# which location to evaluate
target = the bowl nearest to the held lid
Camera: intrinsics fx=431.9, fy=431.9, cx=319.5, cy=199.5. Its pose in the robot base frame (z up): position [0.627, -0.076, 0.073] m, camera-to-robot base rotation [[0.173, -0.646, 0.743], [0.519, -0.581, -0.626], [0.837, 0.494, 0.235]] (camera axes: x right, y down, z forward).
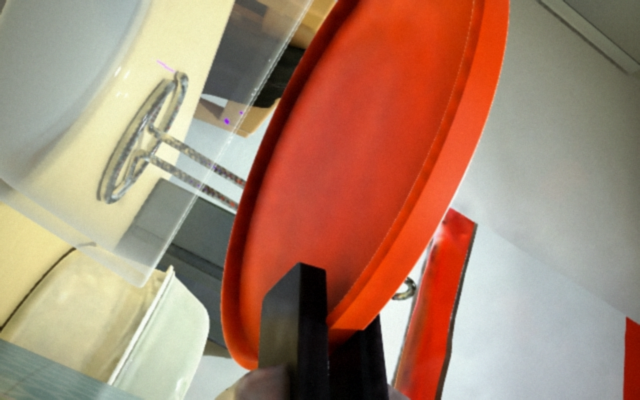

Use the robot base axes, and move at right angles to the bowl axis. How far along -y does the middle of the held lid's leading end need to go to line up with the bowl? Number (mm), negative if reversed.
22

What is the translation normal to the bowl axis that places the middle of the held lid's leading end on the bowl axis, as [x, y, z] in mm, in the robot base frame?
[17.9, -21.6, 0.0]

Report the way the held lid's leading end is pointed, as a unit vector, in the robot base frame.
[-0.19, -0.01, -0.98]

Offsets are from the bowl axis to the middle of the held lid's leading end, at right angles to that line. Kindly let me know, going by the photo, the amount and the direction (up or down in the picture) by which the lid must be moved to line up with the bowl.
Down, 7 mm

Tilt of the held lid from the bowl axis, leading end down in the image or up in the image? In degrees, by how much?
down, 7°

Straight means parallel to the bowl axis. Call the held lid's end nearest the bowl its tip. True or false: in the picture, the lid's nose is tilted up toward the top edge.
False

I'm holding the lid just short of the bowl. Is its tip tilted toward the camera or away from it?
Toward the camera.
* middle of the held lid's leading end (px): (309, 137)
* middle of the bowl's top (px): (242, 119)
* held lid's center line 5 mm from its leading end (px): (320, 143)
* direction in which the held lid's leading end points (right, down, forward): [-0.86, -0.36, -0.36]
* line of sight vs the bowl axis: 90°
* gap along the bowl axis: 23 mm
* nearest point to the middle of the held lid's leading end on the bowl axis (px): (291, 149)
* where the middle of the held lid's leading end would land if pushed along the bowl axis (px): (252, 102)
